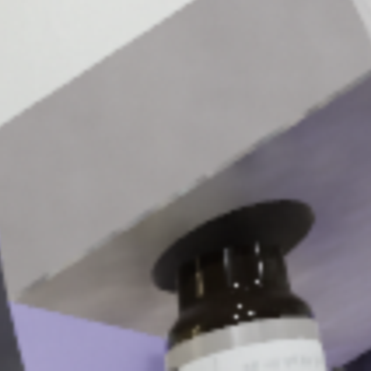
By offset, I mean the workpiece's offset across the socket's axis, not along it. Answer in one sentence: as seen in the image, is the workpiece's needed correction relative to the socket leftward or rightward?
Its needed correction is rightward.
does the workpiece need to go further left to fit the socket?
no
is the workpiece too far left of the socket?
yes
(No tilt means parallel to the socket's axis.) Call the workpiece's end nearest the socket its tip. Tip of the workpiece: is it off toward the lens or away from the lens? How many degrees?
Toward the lens, 6°
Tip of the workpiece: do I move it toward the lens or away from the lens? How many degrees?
Away from the lens, 6°
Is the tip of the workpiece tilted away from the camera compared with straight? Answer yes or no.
no
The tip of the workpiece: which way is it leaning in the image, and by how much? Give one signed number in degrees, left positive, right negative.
-9°
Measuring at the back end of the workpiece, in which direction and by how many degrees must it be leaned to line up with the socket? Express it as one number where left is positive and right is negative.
-9°
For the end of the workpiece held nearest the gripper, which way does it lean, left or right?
left
